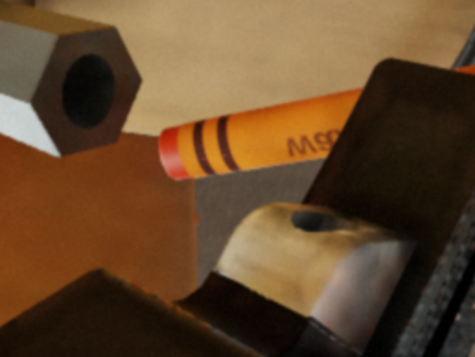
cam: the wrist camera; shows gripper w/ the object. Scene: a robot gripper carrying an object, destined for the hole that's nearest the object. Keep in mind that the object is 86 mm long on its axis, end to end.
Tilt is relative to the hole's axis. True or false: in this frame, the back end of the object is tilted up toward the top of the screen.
True
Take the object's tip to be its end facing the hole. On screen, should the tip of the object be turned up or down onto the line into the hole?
up
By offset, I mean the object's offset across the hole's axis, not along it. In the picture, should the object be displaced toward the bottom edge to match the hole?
No
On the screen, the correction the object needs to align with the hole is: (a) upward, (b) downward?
(a) upward
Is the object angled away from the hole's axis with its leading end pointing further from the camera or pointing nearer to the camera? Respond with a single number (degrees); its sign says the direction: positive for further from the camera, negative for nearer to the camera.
-6
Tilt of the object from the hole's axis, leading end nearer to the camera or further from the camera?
nearer
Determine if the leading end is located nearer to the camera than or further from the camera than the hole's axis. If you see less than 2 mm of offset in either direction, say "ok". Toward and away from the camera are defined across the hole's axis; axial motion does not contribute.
further
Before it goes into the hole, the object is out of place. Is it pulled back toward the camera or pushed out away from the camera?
Pushed out
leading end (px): [168, 154]
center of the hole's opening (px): [89, 91]
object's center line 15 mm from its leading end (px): [245, 140]
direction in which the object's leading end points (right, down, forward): [-0.80, 0.19, 0.57]
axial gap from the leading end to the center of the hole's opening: 3.3 mm
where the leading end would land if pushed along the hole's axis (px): [155, 149]
